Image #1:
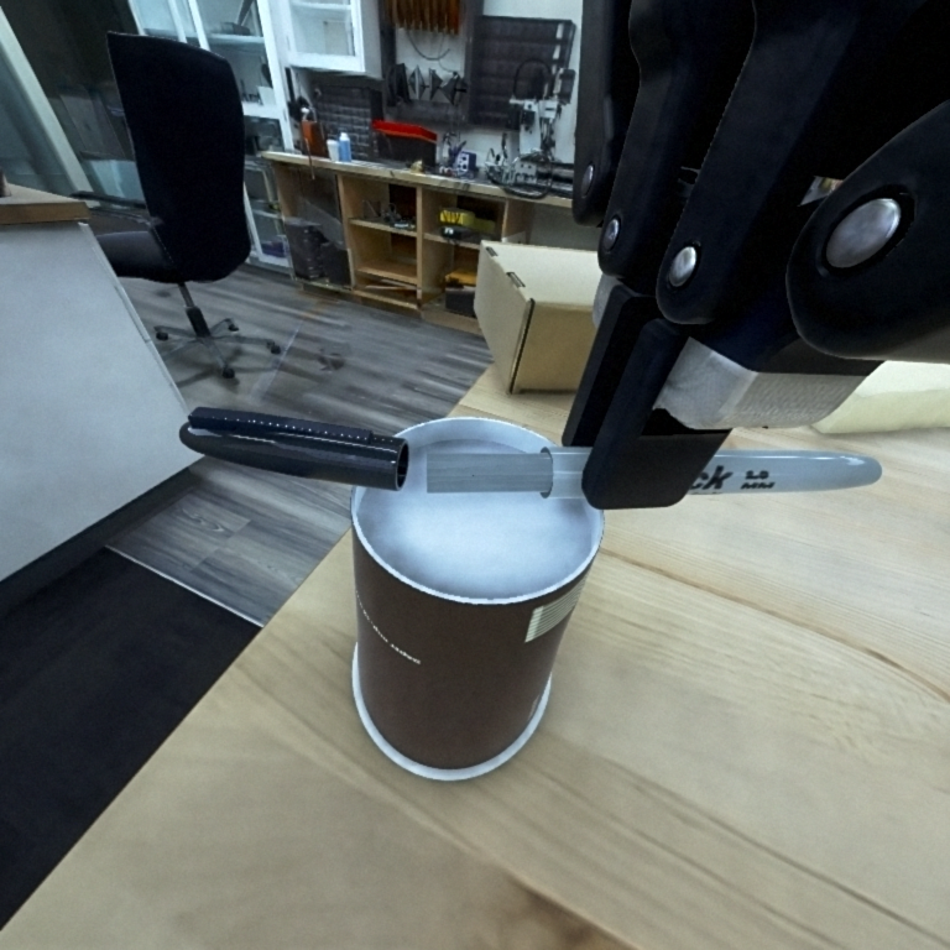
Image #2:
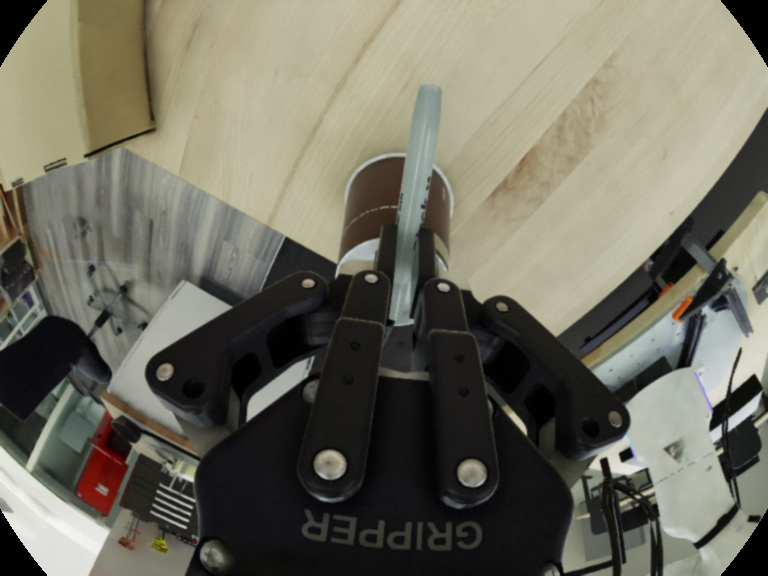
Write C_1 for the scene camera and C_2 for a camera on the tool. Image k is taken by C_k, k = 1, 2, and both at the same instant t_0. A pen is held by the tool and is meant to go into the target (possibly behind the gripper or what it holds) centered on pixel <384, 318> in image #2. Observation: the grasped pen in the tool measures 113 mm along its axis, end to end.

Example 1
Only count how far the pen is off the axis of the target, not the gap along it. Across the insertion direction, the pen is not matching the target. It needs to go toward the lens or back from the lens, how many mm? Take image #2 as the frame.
Back from the lens, 0.9 mm.

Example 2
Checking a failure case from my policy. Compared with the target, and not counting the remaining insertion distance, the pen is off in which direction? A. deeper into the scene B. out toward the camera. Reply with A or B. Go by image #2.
B

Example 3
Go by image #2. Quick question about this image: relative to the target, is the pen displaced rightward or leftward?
It's displaced rightward.

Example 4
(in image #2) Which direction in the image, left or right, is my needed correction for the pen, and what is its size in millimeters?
Left, 3.6 mm

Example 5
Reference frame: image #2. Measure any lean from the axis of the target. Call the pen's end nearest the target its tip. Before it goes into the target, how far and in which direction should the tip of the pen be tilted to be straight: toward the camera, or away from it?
4° toward the camera

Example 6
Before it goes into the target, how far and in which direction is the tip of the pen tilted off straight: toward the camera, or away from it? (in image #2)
4° away from the camera

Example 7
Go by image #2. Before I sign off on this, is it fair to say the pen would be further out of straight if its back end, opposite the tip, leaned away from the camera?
No

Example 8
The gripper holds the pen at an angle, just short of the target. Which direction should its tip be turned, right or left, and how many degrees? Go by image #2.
Left, 11 degrees

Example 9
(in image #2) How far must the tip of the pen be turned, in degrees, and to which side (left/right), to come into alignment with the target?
11 degrees, left

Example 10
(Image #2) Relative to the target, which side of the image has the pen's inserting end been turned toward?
Right
